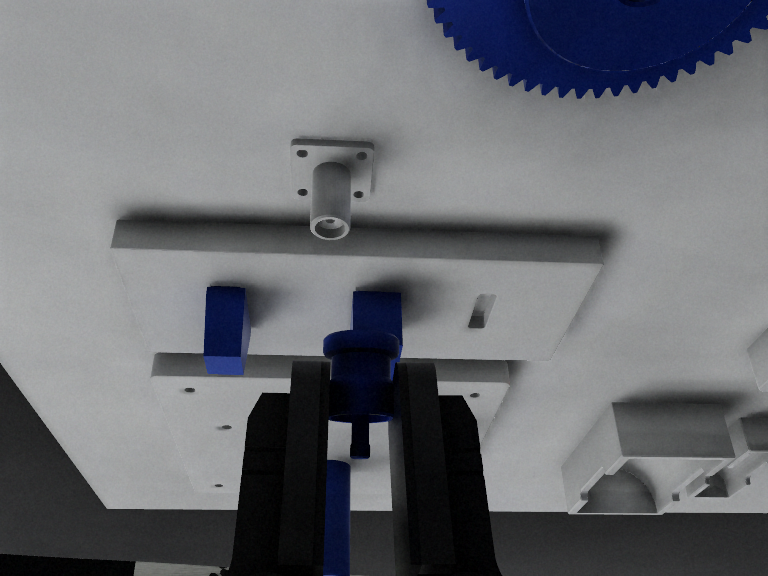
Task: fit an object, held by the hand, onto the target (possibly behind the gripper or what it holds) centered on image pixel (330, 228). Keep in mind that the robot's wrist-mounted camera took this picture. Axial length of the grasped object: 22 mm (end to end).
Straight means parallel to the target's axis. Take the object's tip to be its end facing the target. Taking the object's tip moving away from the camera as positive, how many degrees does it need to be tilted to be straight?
15°
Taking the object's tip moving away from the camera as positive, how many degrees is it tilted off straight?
-15°
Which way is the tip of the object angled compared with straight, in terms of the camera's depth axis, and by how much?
Toward the camera, 15°
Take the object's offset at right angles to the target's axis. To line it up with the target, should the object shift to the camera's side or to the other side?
the camera's side
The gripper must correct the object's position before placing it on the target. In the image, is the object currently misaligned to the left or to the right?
To the right
